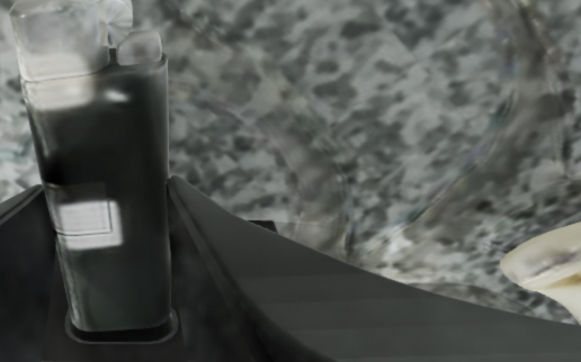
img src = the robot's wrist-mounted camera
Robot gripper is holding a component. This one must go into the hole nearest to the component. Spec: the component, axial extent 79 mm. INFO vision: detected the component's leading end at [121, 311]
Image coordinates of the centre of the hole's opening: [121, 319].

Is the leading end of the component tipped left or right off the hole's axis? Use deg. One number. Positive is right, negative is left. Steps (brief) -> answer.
Leading end at [121, 311]
50 mm back along its center line: [100, 143]
If it were straight, that would be at [122, 134]
The difference has a component of 21.2 px left
At about 5.25 px/mm, that's 21.2 / 5.25 = 4.0 mm
Its back end leans asin(4.0 / 50) = 5° that way, so its leading end points right
Final answer: 5
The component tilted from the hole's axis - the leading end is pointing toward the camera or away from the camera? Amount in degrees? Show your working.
If it were straight, the component would be seen about 41° from end-on
It's seen about 37° from end-on
Its back end leans 41 - 37 = 4° toward the camera, so its leading end points away from the camera
Final answer: away, 4°
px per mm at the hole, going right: 4.1
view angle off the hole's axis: 40°
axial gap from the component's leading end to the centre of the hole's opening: 2.8 mm
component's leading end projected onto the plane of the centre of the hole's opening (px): [120, 319]
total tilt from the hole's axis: 6°
